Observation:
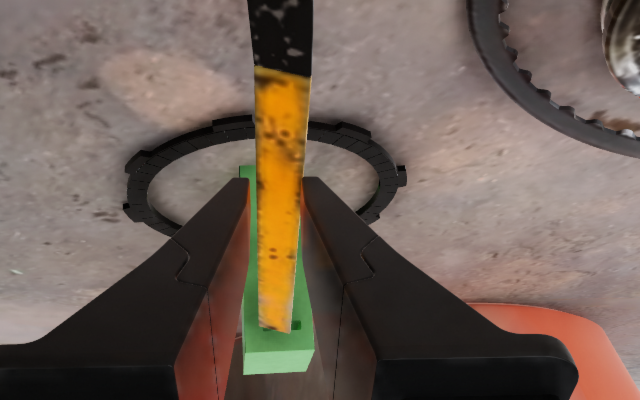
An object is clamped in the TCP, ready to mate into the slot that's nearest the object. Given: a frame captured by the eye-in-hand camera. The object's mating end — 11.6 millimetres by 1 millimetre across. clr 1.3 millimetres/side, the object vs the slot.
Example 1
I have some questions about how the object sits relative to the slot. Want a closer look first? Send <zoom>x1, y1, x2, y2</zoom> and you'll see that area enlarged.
<zoom>220, 260, 330, 370</zoom>
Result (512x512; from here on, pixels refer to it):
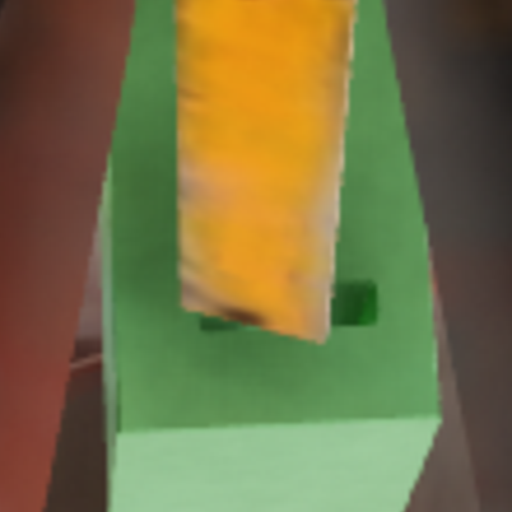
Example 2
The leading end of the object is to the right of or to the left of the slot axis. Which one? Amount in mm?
left, 2.3 mm
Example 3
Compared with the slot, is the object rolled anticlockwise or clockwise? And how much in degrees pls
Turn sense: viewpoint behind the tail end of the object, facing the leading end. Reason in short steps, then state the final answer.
Across its leading end, its midline runs from (181, 302) to (326, 339)
Matched to the slot, that would run from (178, 325) to (328, 316)
So it's rolled about 19° clockwise
Answer: clockwise, 19 degrees
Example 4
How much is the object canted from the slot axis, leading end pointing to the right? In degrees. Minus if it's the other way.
4
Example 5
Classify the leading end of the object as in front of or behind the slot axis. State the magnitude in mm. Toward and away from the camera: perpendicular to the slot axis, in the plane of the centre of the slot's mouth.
in front, 3.5 mm
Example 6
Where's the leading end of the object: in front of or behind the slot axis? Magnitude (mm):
in front, 3.5 mm
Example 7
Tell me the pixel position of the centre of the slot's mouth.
(288, 306)
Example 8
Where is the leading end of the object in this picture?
(253, 321)
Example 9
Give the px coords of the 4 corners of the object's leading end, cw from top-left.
(183, 296), (328, 333), (324, 345), (180, 308)
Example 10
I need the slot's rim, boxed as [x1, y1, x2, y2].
[196, 280, 379, 332]
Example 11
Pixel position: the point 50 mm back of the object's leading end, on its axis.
(257, 35)
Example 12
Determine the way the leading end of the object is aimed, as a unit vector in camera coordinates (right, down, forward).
[-0.06, 0.52, 0.85]
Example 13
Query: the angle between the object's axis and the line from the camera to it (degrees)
21 degrees
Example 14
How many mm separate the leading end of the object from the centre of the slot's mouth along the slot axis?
6.0 mm
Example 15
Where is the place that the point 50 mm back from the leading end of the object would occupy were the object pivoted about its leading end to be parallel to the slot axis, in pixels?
(299, 90)
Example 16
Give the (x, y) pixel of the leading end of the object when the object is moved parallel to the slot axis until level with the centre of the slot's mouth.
(249, 343)
